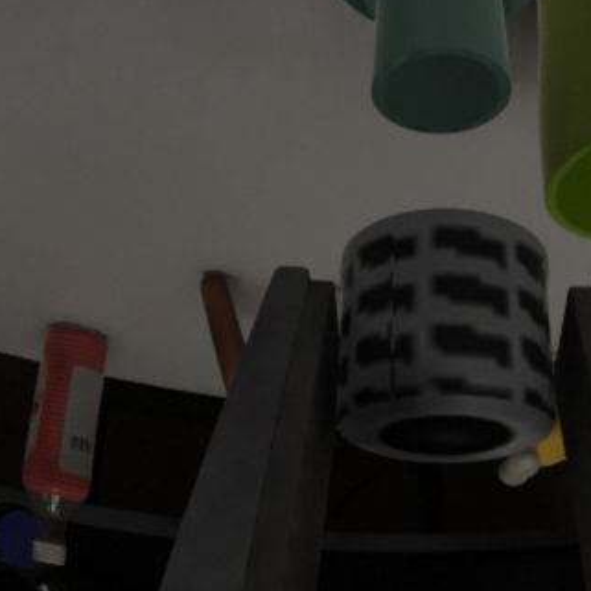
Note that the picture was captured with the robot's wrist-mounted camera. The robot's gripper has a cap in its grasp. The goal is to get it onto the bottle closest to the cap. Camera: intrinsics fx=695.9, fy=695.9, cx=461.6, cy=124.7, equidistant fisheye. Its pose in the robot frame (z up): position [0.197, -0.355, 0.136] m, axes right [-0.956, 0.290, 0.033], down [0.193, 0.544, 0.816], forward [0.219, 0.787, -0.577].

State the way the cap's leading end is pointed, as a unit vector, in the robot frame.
[0.03, 0.14, -0.99]
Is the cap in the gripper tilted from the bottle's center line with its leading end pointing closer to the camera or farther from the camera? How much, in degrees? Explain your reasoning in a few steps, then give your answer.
Leading end at [444, 269]
20 mm back along its center line: [446, 411]
If it were straight, that would be at [448, 418]
The difference has a component of 4.7 px closer to the camera
At about 1.61 px/mm, that's 4.7 / 1.61 = 2.9 mm
Its rear end leans asin(2.9 / 20) = 8° that way, so its leading end points farther from the camera
Answer: 8 deg farther
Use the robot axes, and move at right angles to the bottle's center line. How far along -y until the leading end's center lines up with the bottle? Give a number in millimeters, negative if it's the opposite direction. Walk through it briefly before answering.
Move right ≈ 0.0 mm, along [-0.95, 0.30, 0.00]
Move farther from the camera ≈ -6.8 mm, along [0.30, 0.95, 0.00]
y: 0.0 × 0.3 + -6.8 × 0.95 = -6.5 mm
Answer: +6.5
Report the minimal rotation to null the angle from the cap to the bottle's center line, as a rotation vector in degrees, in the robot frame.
[-8, 2, 0]
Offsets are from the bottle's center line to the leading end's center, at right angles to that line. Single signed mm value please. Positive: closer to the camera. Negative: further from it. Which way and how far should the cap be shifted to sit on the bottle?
6.8
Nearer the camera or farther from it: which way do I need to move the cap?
Nearer the camera.
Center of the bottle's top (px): [441, 94]
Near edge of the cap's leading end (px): [443, 207]
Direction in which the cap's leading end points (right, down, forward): [-0.02, -0.72, 0.69]
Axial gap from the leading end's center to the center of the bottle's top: 24.0 mm
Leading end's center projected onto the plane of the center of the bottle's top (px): [441, 121]
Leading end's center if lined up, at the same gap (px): [444, 247]
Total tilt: 8 deg
